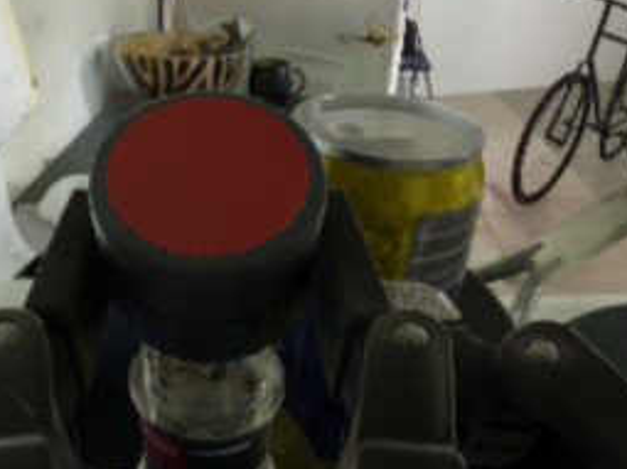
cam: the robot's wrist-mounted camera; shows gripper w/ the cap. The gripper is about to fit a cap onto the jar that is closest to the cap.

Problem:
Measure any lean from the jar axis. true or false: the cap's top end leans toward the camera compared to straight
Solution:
true
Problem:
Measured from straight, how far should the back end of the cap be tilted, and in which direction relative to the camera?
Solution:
26°, away from the camera
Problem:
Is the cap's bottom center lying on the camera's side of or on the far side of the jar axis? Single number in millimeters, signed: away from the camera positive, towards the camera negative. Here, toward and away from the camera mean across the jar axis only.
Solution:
-6
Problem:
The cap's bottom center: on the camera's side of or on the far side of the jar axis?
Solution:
Camera's side
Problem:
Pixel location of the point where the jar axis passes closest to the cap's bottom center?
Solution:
[208, 253]
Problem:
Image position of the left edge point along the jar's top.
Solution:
[140, 338]
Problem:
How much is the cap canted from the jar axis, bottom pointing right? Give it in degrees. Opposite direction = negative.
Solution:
+1
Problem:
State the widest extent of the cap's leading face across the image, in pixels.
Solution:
205
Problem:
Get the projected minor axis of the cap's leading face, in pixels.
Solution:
177
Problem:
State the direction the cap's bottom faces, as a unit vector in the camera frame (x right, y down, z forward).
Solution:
[-0.02, 0.70, 0.72]
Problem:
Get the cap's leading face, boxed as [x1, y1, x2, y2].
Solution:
[106, 187, 311, 364]
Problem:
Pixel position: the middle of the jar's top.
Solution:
[207, 340]
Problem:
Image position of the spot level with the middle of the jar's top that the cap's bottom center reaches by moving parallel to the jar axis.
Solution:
[208, 356]
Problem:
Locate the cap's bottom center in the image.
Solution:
[208, 268]
